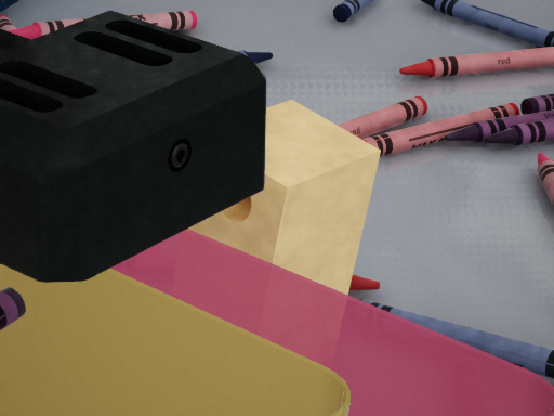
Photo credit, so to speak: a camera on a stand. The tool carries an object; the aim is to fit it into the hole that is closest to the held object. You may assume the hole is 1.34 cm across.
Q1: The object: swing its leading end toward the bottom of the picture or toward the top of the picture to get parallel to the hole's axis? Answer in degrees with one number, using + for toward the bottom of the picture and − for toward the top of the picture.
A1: +9
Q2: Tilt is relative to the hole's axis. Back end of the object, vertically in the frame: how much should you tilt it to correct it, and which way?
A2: 9°, up
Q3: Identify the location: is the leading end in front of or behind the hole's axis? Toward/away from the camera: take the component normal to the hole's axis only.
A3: behind
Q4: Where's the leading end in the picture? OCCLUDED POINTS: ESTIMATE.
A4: (15, 301)
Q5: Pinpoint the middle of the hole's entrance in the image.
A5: (233, 198)
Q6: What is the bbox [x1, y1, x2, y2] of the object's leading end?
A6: [4, 286, 27, 315]
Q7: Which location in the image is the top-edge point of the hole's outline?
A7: (223, 174)
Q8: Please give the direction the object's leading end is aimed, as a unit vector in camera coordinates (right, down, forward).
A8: [0.63, -0.42, 0.65]
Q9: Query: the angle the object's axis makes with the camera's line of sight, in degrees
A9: 58
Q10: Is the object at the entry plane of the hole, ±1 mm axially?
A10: no
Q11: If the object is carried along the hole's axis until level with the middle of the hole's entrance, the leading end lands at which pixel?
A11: (233, 212)
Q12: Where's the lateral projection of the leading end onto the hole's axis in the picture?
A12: (14, 284)
